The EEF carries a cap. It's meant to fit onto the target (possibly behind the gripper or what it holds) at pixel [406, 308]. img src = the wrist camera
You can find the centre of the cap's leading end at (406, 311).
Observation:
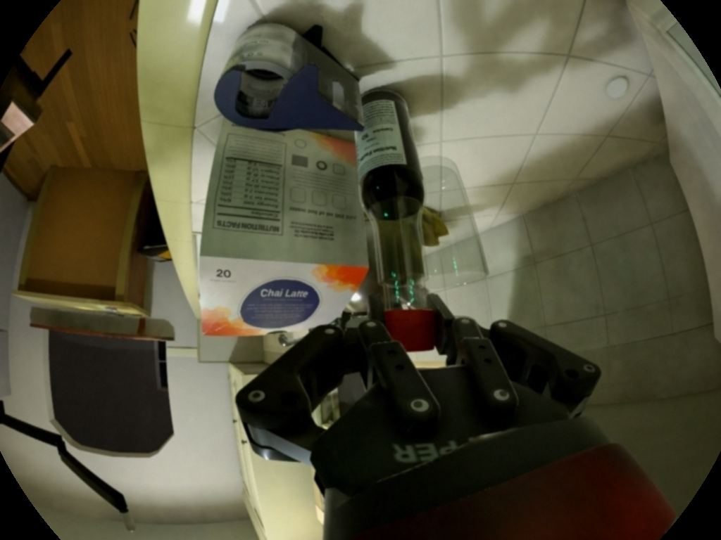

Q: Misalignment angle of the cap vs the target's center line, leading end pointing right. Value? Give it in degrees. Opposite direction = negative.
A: 4
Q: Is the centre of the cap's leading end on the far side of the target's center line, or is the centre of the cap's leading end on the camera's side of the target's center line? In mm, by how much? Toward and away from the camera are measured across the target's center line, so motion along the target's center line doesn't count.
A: Hard to tell from this view: somewhere between 29 mm to the camera's side and 2 mm to the camera's side. A closer look or another angle would help.
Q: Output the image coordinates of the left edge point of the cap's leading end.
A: (379, 312)
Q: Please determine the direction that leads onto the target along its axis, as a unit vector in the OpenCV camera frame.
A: [-0.07, -0.97, 0.24]
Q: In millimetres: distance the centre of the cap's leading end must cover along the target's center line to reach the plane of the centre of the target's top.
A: 3 mm
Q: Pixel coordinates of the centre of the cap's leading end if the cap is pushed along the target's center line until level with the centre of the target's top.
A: (406, 307)
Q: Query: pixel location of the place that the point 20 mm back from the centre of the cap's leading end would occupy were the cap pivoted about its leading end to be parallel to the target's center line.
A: (409, 346)
